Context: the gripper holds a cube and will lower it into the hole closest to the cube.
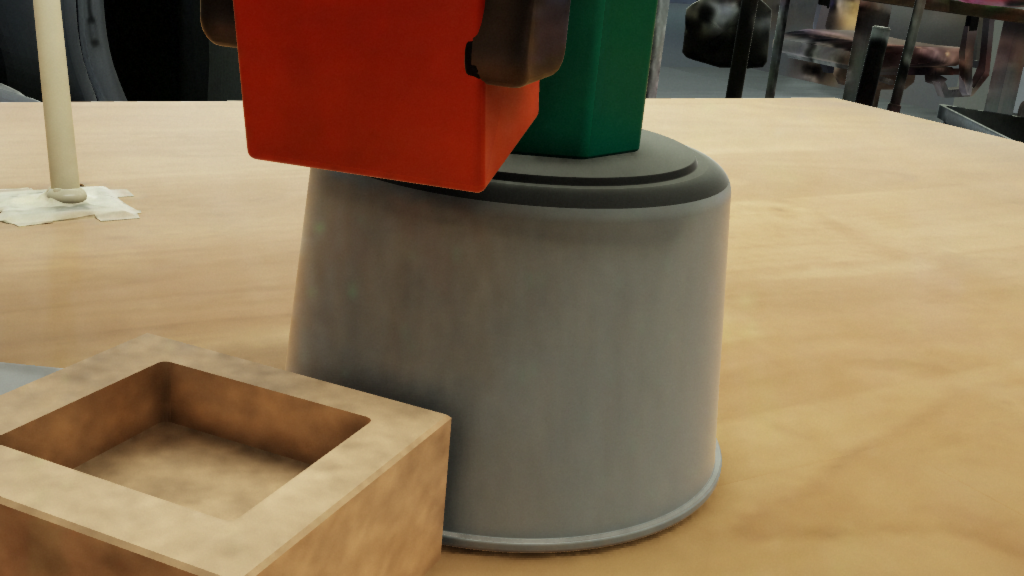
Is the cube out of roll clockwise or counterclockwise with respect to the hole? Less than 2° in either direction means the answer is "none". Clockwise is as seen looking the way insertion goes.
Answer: Counterclockwise

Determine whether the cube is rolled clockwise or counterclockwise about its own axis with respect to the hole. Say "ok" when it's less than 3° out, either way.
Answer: Counterclockwise

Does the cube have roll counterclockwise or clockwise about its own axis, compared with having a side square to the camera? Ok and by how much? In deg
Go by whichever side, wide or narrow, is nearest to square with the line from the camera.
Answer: Clockwise, 22°

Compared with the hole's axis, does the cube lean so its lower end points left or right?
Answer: Right

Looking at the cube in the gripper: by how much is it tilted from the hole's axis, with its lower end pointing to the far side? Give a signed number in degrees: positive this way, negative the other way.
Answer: +11

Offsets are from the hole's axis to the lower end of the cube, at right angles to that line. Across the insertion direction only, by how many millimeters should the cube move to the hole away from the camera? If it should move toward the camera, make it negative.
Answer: -9.6 mm

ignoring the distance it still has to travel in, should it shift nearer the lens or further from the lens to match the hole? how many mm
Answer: nearer the lens, 9.6 mm
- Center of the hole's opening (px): (192, 429)
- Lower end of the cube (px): (401, 138)
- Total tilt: 13°
